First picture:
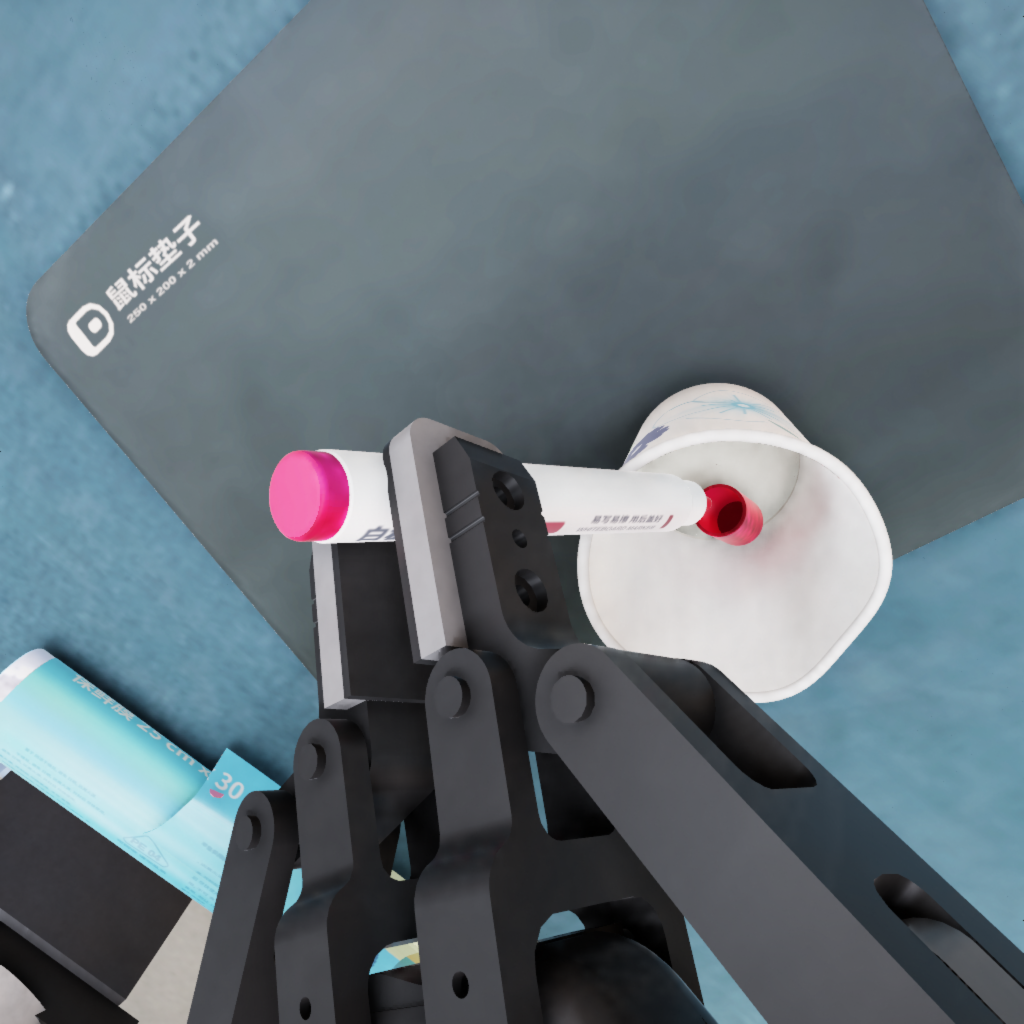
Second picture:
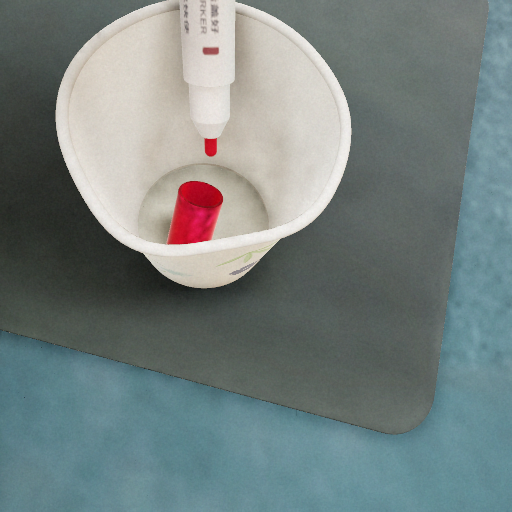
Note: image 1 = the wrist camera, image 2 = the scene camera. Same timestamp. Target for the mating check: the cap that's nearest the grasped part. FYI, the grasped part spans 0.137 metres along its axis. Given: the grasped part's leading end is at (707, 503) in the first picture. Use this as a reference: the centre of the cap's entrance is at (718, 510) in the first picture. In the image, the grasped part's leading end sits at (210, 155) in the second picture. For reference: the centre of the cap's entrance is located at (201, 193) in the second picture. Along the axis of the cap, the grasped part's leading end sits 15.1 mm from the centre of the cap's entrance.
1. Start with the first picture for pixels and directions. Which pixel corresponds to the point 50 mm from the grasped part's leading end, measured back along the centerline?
(612, 501)
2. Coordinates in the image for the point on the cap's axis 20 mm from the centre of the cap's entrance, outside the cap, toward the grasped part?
(703, 501)
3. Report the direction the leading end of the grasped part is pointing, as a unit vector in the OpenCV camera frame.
[0.62, 0.00, 0.78]
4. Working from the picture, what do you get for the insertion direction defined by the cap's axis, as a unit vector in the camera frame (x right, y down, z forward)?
[0.43, 0.12, 0.89]
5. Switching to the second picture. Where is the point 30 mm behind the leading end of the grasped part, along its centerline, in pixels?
(208, 57)
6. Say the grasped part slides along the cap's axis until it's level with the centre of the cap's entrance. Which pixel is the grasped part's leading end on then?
(201, 193)
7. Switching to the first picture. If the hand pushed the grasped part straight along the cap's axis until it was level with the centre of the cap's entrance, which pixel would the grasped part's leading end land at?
(718, 509)
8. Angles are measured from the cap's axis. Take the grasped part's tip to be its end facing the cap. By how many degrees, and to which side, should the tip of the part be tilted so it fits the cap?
13° to the left
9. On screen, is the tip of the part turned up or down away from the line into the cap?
up
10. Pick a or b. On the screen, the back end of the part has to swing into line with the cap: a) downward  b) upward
b
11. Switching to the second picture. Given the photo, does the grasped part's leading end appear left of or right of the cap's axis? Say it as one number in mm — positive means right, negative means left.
-0.1
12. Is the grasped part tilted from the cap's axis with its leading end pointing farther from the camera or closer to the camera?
closer
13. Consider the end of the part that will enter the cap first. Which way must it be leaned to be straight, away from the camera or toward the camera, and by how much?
Away from the camera, 2°
